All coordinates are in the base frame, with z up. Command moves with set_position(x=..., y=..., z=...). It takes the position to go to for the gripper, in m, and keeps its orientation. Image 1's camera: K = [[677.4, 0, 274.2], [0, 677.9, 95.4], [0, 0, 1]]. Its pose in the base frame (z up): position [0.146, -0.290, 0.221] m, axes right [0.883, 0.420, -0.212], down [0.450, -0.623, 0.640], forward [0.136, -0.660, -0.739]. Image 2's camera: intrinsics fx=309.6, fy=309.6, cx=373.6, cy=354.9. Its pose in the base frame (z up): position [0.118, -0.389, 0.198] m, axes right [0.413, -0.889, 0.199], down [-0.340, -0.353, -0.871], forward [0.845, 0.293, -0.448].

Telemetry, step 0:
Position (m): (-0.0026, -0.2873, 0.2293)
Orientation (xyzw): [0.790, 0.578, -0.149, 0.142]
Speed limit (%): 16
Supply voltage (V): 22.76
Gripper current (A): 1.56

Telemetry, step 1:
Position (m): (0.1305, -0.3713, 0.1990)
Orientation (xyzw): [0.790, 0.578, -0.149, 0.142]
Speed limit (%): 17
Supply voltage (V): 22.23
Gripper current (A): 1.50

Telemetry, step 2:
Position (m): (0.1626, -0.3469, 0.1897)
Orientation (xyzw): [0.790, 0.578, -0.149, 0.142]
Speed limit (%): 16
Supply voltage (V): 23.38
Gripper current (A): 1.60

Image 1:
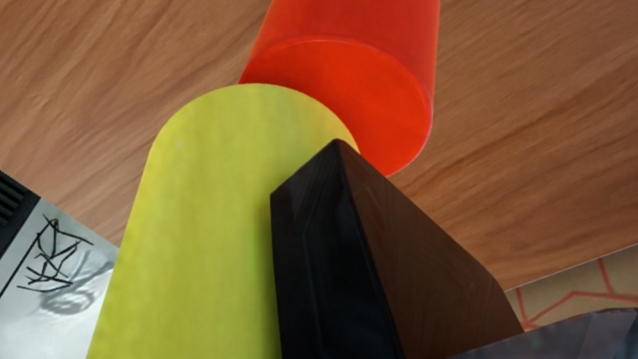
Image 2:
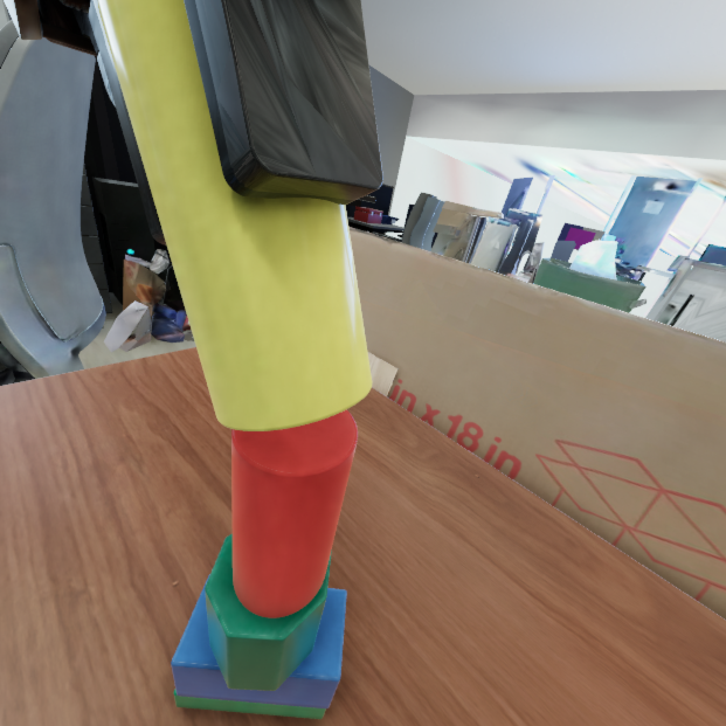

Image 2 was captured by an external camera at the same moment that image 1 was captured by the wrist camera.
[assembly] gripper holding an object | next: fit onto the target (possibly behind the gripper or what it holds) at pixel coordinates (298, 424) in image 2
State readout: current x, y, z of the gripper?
(0.1626, -0.3469, 0.1897)
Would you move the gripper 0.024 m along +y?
set_position(x=0.1626, y=-0.3229, z=0.1897)
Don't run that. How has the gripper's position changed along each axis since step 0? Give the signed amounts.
(0.1652, -0.0596, -0.0396)
